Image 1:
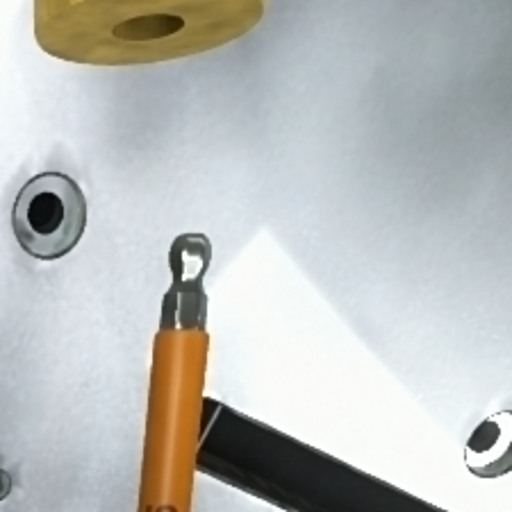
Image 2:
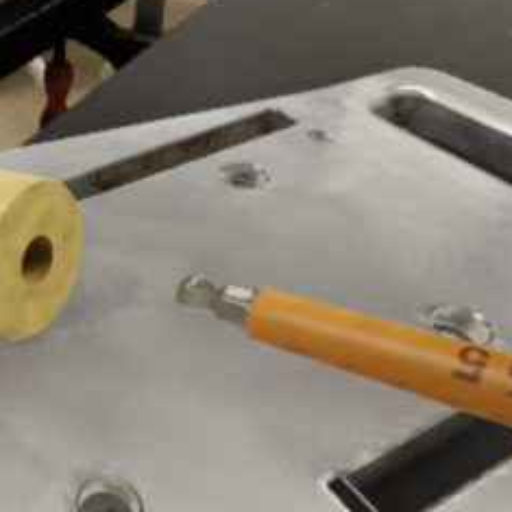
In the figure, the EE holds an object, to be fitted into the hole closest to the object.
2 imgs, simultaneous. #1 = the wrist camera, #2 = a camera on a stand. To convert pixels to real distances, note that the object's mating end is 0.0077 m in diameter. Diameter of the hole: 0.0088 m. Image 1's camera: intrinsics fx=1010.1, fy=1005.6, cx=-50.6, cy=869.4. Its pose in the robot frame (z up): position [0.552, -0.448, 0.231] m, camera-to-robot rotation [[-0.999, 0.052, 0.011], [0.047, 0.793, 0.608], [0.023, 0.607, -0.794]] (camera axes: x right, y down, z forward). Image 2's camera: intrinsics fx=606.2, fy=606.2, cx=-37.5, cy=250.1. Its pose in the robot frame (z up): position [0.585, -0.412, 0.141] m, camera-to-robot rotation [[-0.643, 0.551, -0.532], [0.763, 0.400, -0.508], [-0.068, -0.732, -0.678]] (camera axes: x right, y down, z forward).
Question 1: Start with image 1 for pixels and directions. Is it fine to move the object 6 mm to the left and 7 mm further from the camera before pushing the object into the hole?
No. That move goes the wrong way. Tilt the object's rear end 4.3 deg to the right and 2.7 deg further from the camera, pivoting on its leading end. Shift the object 6 mm to the left and 7 mm nearer to the camera. Then guide it straight in.
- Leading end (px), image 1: (192, 235)
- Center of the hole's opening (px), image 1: (147, 27)
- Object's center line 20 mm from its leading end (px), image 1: (175, 397)
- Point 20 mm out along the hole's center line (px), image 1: (143, 218)
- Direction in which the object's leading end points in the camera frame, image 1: [0.03, -0.93, -0.37]
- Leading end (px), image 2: (182, 290)
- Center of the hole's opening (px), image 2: (37, 260)
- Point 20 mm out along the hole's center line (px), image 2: (147, 291)
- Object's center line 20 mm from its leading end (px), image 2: (320, 332)
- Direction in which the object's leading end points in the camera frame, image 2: [-0.66, -0.23, 0.71]
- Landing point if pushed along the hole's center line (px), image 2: (67, 259)
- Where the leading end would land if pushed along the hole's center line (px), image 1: (199, 39)
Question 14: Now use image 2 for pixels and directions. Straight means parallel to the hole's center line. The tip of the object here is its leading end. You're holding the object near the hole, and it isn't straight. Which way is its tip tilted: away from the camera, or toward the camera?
away
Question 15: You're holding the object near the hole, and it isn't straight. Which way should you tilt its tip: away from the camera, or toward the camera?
toward
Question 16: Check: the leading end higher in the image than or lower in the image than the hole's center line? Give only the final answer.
Higher
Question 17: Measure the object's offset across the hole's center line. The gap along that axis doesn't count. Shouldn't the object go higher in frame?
No
